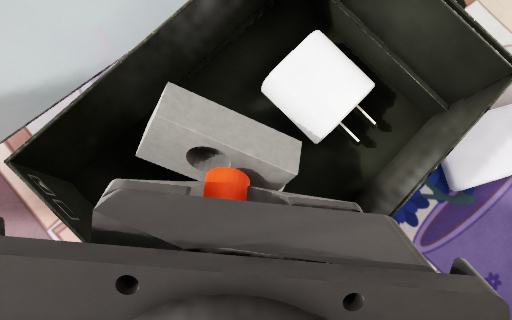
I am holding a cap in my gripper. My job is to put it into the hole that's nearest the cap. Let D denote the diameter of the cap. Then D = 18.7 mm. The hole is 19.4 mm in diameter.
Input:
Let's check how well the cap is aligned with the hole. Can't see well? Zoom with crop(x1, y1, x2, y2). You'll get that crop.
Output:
crop(160, 60, 320, 220)
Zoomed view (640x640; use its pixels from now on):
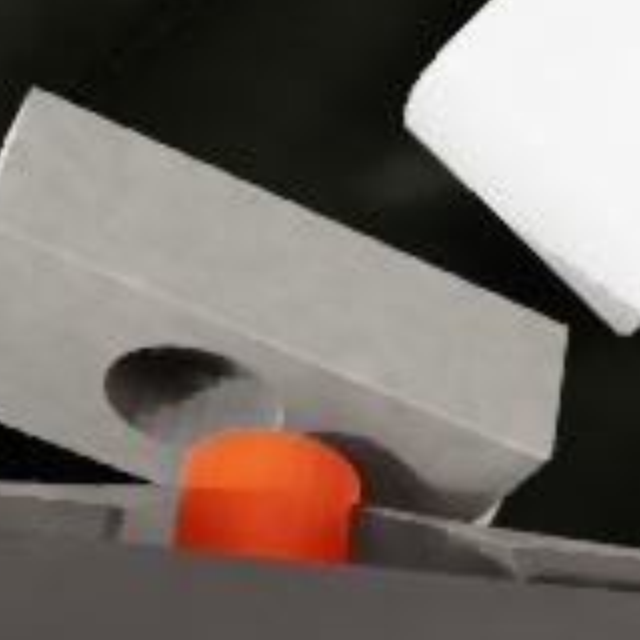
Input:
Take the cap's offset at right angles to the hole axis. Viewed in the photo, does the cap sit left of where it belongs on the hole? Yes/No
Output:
No
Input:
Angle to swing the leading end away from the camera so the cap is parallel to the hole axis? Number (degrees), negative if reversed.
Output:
-1
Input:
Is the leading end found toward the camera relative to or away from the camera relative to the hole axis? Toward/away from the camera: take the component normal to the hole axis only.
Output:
Away
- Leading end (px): (271, 479)
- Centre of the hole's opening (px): (193, 402)
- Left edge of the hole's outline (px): (102, 379)
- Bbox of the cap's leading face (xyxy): [182, 428, 359, 526]
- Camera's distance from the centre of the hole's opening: 18.6 cm
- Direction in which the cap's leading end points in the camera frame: [0.10, -0.81, 0.57]
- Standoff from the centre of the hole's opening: 6 mm
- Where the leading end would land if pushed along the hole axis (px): (281, 434)
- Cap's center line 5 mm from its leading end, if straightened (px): (261, 520)
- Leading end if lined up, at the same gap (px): (181, 446)
